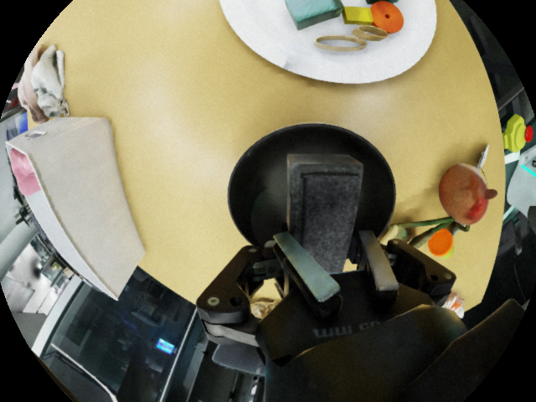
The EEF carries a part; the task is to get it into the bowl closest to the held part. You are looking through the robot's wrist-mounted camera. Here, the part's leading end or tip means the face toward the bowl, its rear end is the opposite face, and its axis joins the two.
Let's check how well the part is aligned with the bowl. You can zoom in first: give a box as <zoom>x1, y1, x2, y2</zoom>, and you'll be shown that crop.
<zoom>180, 20, 510, 350</zoom>
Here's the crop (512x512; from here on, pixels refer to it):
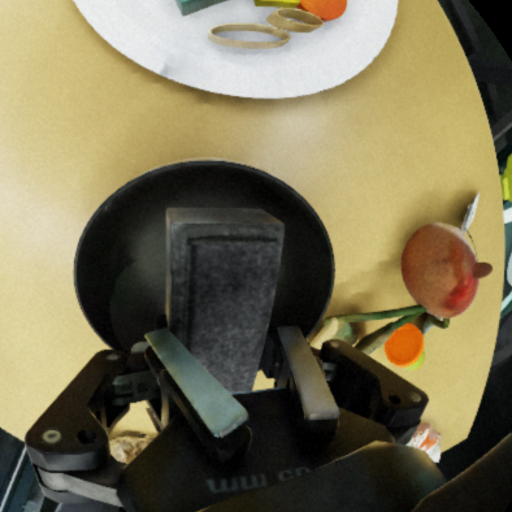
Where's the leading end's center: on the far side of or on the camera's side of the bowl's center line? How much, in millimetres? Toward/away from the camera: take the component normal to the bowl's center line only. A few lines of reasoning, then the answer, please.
Leading end at [208, 315], bowl at [204, 299]
Gap along the axis ≈ 16.3 mm
Pushed straight in, it lands at [207, 298]
Its miss has a component of 1.1 px towards the camera
Scale that way ≈ 1.26 px/mm
Offset = 1.1 / 1.26 = 0.9 mm
Final answer: camera's side, 0.9 mm
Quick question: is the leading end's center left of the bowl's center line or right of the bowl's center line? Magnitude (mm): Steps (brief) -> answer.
Leading end at [208, 315], bowl at [204, 299]
Gap along the axis ≈ 16.3 mm
Pushed straight in, it lands at [207, 298]
Its miss has a component of 3.3 px right
Scale that way ≈ 1.59 px/mm
Offset = 3.3 / 1.59 = 2.1 mm
Final answer: right, 2.1 mm
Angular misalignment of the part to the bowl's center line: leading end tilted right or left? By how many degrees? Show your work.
Leading end at [208, 315]
30 mm back along its center line: [218, 347]
If it were straight, that would be at [208, 354]
The difference has a component of 9.8 px right
At about 1.98 px/mm, that's 9.8 / 1.98 = 4.9 mm
Its rear end leans asin(4.9 / 30) = 9° that way, so its leading end points left
Final answer: left, 9°
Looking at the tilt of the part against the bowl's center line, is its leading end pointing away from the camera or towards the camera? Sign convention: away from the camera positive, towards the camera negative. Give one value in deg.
+9
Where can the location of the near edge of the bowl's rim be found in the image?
[197, 165]
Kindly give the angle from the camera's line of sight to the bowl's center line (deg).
39°
